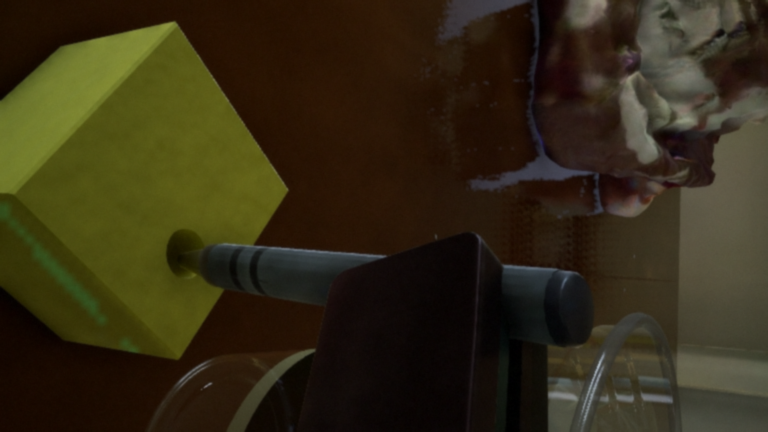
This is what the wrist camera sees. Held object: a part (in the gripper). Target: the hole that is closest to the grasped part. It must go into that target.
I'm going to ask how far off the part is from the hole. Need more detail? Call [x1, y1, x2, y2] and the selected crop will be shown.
[140, 160, 350, 370]
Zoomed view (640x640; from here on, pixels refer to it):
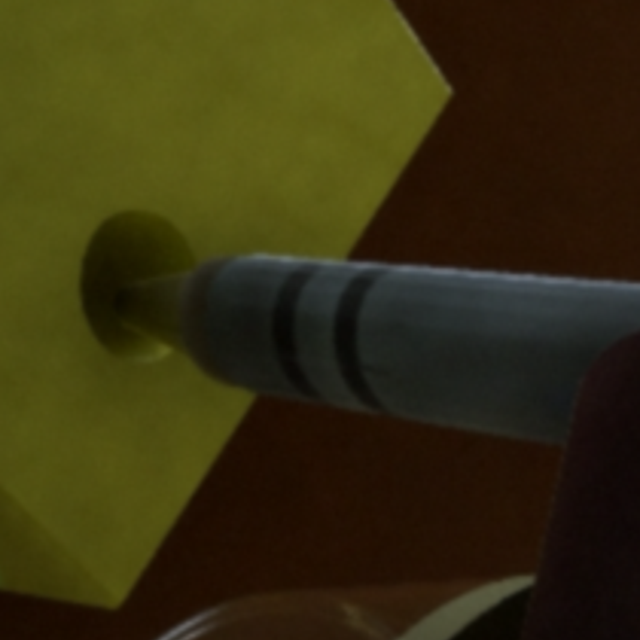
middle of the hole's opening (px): (141, 284)
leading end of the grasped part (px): (129, 305)
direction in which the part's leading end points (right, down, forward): [-0.71, -0.01, 0.70]
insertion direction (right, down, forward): [-0.84, 0.00, 0.54]
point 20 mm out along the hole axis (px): (380, 295)
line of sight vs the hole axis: 41°
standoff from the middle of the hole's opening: 1 mm
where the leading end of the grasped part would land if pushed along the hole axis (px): (113, 304)
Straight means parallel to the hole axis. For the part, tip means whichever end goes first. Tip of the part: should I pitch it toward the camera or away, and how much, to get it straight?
Toward, 11°
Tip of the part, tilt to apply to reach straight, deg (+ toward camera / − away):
11°
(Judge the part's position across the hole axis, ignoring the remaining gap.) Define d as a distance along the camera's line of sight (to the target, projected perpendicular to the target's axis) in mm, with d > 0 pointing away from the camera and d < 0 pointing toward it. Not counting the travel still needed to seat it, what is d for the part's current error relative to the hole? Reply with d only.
-2
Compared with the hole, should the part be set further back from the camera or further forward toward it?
Further back
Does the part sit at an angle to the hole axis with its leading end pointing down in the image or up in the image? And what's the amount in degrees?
up, 1°
